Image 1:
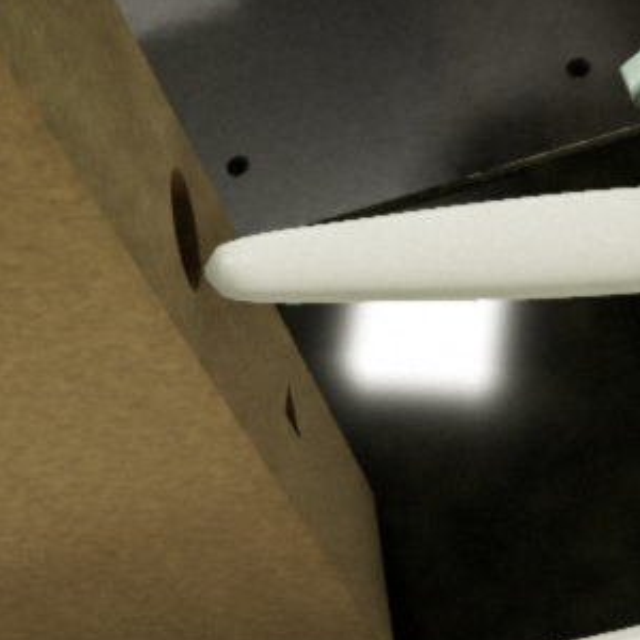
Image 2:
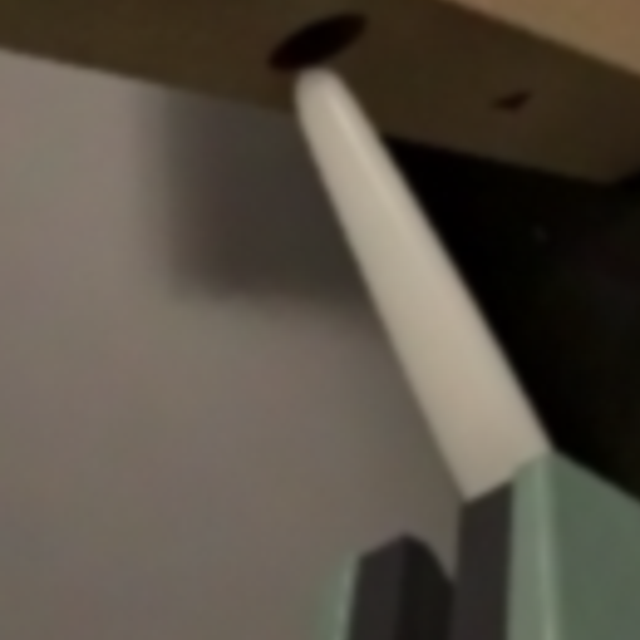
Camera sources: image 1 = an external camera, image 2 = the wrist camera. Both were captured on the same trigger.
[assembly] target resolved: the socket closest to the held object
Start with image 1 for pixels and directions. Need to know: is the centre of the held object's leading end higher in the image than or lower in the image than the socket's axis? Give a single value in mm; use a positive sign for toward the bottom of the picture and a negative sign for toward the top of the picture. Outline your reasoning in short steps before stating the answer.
Leading end at (204, 272), socket at (185, 228)
Gap along the axis ≈ 1.0 mm
Pushed straight in, it lands at (195, 274)
Its miss has a component of 47.8 px toward the bottom of the picture
Scale that way ≈ 9.81 px/mm
Offset = 47.8 / 9.81 = 4.9 mm
So: 4.9
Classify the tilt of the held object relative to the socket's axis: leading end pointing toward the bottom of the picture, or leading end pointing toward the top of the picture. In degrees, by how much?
9° up
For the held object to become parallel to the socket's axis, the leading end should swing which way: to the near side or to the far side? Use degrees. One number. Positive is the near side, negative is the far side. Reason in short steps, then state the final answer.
If it were straight, the held object would be seen about 77° from end-on
It's seen about 94° from end-on
Its back end leans 94 - 77 = 17° to the far side, so its leading end points to the near side
So: -17
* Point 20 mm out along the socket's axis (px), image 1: (374, 183)
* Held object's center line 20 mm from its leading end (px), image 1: (395, 258)
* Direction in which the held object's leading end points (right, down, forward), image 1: [-0.98, 0.09, -0.18]
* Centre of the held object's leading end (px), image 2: (307, 70)
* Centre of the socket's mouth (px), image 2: (317, 43)
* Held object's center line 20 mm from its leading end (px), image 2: (386, 229)
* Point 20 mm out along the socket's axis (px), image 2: (353, 213)
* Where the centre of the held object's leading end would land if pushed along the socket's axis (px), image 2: (305, 63)
